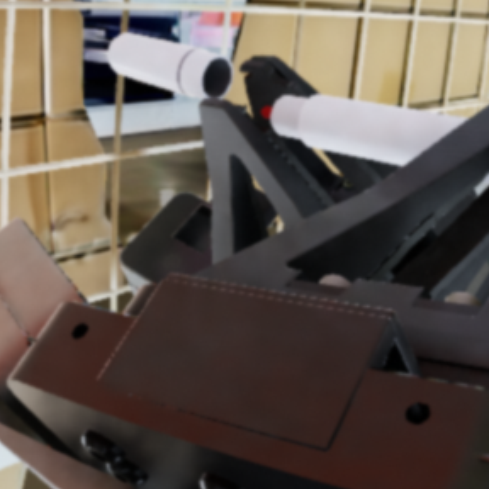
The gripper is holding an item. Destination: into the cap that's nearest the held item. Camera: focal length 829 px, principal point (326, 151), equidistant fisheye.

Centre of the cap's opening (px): (217, 78)
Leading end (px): (262, 111)
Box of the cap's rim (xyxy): [202, 57, 231, 98]
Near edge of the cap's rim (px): (203, 74)
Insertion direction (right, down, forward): [-0.79, -0.25, 0.55]
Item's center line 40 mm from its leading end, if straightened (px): (391, 149)
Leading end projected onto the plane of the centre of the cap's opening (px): (207, 95)

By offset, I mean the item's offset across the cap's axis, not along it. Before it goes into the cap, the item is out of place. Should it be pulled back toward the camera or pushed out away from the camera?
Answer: Pushed out

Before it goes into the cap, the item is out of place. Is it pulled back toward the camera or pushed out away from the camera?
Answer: Pulled back

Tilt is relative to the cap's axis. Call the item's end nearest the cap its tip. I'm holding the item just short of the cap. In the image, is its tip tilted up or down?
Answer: Down

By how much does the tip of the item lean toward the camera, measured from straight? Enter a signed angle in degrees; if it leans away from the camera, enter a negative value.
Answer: -4°

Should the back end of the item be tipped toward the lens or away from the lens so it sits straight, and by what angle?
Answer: Away from the lens, 4°
